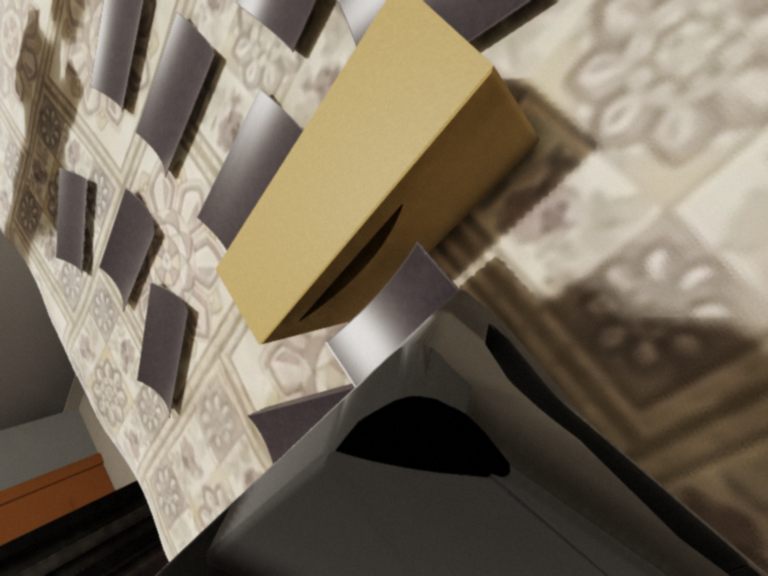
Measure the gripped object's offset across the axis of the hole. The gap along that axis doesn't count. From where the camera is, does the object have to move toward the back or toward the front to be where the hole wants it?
front
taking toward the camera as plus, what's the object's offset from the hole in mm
-6.4 mm
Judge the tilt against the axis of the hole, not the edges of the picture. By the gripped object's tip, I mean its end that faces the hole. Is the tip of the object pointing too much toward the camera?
No
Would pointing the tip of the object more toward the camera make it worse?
No
